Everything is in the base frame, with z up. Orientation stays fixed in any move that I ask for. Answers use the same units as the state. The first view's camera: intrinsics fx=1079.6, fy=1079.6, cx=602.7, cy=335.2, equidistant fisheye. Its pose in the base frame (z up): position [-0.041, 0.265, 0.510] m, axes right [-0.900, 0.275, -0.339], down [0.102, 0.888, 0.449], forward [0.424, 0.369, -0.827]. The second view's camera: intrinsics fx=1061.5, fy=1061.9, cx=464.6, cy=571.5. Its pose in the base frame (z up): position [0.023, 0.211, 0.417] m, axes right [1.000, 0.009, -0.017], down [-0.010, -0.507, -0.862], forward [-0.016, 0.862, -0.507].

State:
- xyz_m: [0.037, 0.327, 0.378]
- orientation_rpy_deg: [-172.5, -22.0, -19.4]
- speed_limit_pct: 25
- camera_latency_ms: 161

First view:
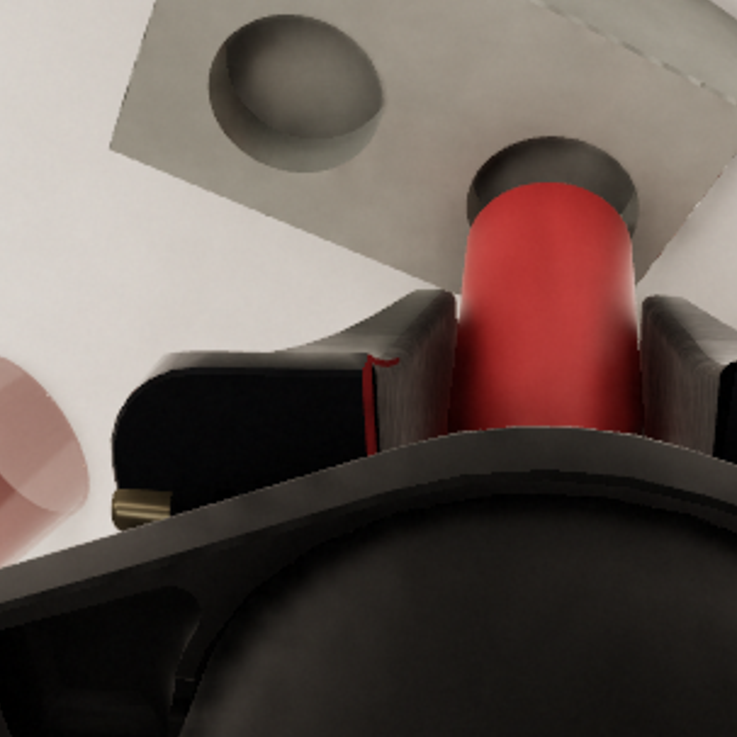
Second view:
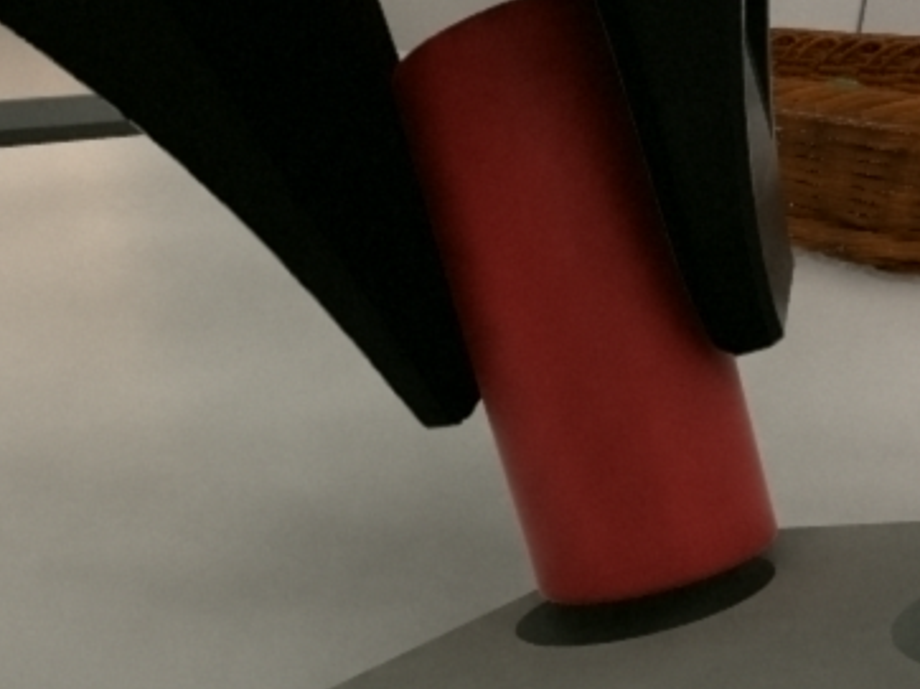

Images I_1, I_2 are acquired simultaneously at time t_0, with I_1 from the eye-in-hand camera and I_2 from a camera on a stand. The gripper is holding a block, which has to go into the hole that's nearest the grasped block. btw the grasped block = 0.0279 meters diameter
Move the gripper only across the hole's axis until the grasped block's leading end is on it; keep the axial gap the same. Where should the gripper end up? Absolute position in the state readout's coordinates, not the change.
[0.034, 0.321, 0.379]
